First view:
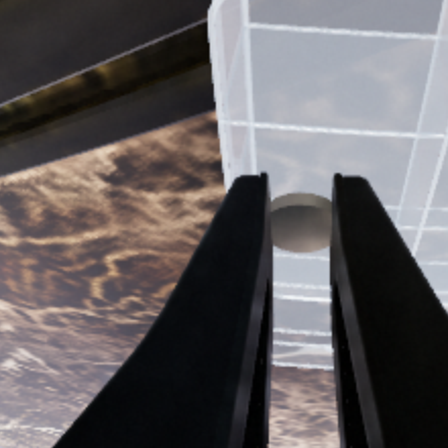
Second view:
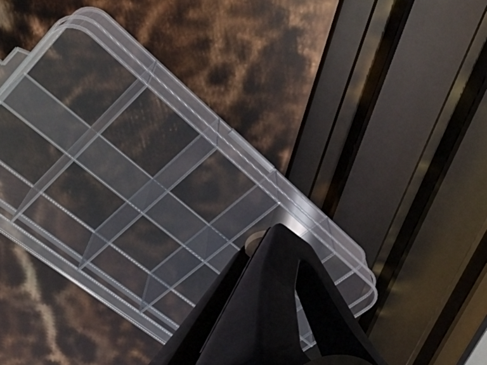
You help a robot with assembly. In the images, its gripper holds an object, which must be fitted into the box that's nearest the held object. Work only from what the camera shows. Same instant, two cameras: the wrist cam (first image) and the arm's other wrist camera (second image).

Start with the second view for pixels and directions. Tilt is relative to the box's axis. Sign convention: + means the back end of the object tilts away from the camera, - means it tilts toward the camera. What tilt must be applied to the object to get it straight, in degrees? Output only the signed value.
-8.0
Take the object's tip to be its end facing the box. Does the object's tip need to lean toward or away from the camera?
It needs to lean away from the camera.
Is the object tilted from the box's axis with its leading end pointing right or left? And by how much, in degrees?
3.0° left
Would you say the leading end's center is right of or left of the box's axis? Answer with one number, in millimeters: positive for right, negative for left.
16.3
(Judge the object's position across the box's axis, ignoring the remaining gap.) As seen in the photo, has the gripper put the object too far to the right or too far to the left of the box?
It has put it too far to the right.
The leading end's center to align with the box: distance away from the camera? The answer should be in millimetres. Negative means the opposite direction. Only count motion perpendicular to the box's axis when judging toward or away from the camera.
-10.2
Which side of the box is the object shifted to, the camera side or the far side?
The far side, 10.2 mm.
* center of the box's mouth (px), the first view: (323, 258)
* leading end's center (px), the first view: (301, 211)
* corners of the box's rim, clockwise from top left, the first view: (234, 216), (418, 229), (399, 291), (242, 280)
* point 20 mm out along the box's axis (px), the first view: (315, 362)
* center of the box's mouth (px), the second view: (210, 208)
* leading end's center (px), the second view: (265, 242)
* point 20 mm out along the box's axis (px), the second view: (205, 250)
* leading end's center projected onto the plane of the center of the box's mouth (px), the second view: (265, 238)
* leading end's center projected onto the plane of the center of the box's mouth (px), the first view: (302, 200)
